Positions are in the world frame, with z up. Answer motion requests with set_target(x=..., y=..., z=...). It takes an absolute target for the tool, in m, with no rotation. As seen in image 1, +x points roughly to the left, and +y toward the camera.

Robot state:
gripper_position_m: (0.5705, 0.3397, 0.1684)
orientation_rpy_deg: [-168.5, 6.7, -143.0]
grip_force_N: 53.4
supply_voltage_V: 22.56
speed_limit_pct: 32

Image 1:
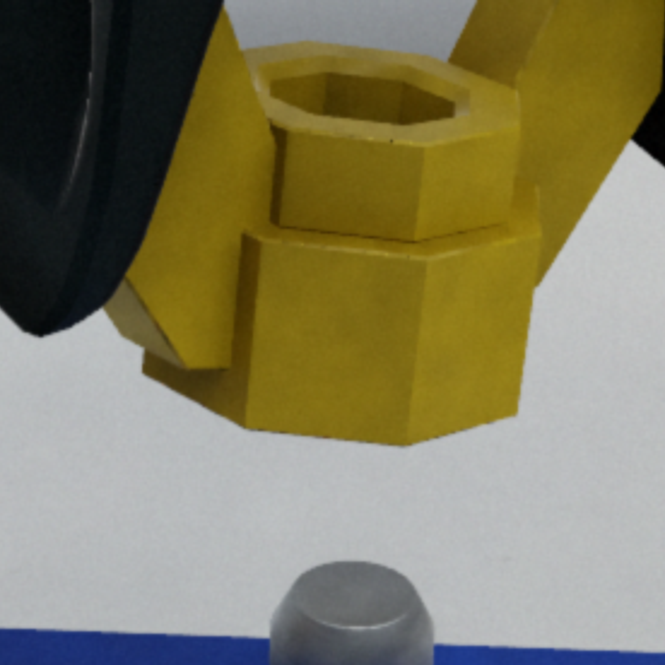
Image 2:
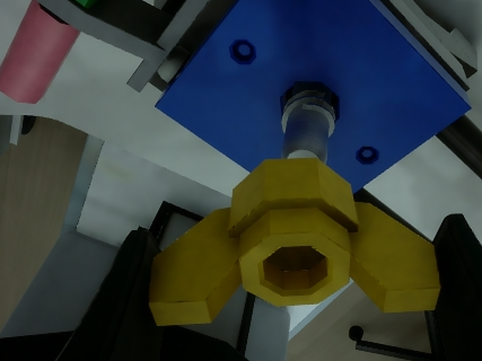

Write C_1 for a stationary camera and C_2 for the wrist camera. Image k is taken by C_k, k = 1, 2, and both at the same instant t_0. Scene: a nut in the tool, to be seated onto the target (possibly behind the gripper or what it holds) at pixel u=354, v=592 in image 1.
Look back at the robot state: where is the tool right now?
(0.5705, 0.3397, 0.1684)
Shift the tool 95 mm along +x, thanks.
set_target(x=0.6655, y=0.3397, z=0.1684)
